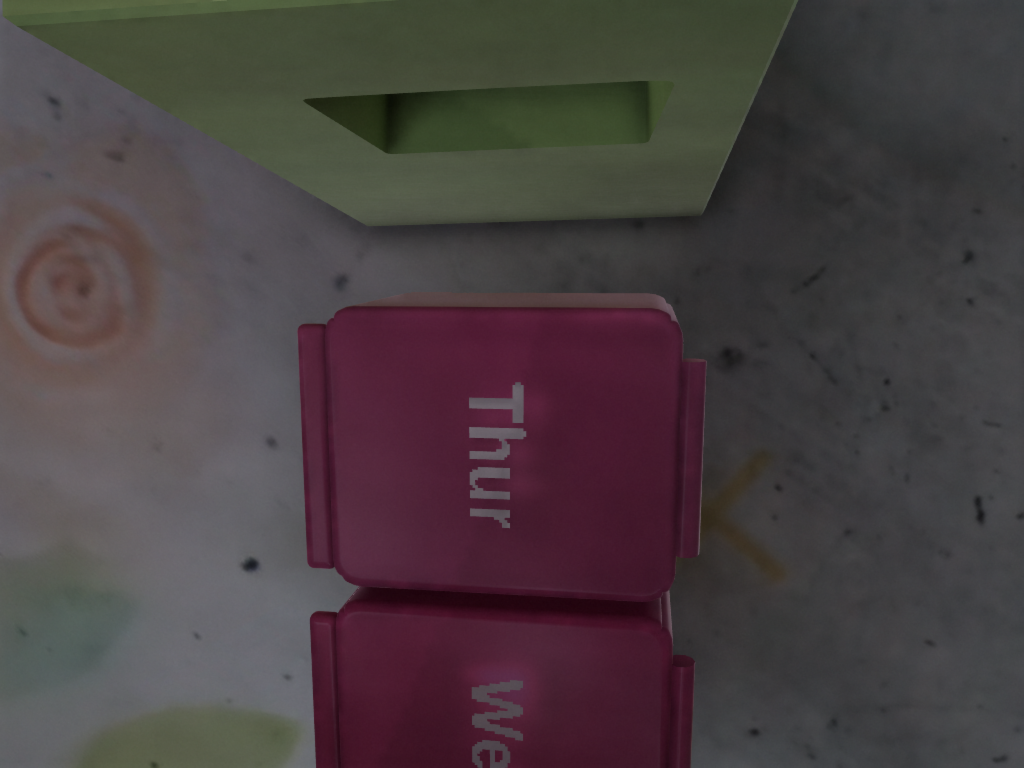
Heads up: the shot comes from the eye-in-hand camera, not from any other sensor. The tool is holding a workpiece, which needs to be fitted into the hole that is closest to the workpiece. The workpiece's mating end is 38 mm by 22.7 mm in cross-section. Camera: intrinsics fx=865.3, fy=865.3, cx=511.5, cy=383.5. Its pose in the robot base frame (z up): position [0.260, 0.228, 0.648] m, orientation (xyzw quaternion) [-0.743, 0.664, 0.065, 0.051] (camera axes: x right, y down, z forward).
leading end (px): [514, 298]
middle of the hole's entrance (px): [499, 122]
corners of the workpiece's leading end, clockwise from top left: [323, 306], [392, 291], [671, 292], [680, 308]
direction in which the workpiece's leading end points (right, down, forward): [0.00, -0.99, -0.16]
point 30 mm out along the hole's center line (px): [501, 381]
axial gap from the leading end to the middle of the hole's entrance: 21.5 mm
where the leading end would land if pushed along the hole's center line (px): [513, 88]
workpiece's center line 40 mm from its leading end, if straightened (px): [517, 688]
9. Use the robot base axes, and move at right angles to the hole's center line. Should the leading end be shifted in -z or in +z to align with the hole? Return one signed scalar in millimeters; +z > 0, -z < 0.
-11.4
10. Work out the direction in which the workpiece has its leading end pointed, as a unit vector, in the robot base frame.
[0.98, 0.09, 0.15]
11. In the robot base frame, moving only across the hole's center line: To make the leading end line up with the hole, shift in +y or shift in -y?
+y
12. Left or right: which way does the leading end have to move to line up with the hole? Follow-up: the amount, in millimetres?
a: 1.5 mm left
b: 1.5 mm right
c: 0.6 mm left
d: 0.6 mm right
a
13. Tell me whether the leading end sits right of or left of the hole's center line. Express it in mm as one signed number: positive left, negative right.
-1.5
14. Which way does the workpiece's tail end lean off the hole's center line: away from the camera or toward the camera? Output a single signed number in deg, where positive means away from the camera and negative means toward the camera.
9
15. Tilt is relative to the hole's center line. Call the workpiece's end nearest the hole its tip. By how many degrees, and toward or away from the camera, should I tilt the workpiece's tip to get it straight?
9 degrees, away from the camera.
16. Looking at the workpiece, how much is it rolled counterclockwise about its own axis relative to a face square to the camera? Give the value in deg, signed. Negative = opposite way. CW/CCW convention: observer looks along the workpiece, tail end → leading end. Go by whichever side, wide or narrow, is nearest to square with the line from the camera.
8
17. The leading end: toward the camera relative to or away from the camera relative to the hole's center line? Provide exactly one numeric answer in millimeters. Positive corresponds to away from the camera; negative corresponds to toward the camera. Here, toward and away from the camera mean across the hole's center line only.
-11.9
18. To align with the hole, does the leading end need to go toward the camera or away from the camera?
away
